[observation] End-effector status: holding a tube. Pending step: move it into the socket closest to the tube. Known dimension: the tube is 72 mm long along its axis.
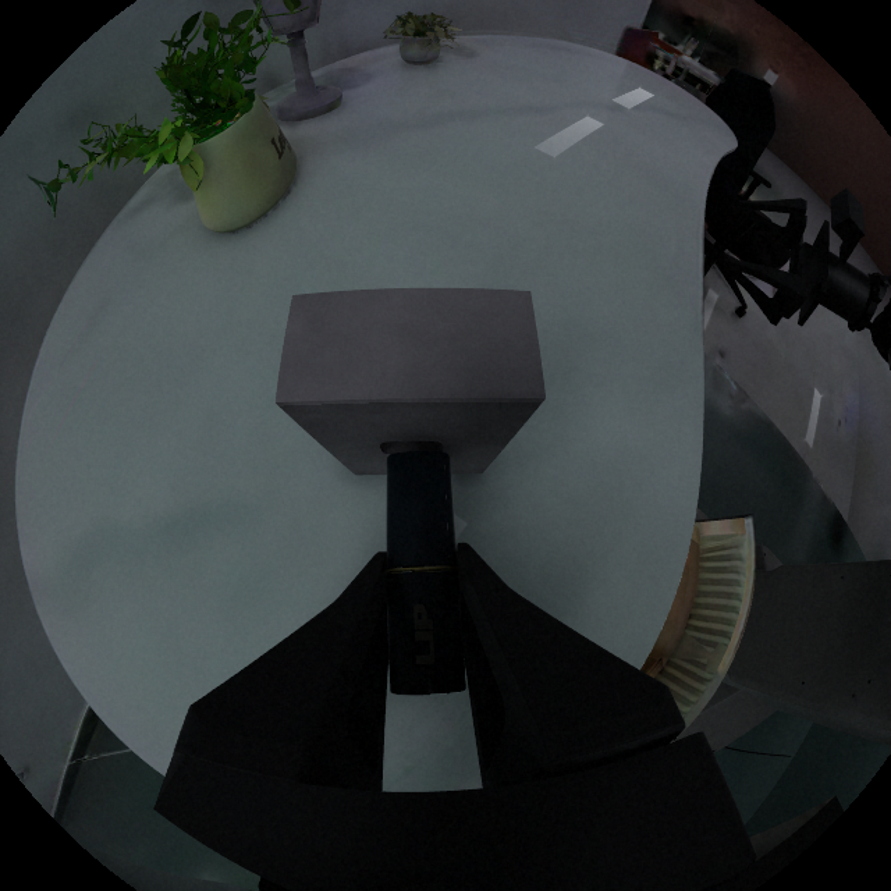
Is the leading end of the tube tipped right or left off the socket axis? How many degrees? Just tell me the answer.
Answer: left, 1°
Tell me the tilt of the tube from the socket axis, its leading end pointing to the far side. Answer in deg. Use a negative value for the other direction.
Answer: 15
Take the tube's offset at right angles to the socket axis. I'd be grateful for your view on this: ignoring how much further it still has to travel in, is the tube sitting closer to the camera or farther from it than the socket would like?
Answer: closer
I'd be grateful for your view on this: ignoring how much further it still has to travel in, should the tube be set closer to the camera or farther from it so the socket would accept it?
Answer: farther
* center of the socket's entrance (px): (411,448)
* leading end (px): (418,463)
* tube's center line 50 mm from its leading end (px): (424,616)
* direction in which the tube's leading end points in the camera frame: [-0.06, -0.87, 0.48]
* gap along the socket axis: 6.4 mm
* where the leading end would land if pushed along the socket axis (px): (418,444)
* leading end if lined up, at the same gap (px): (411,466)
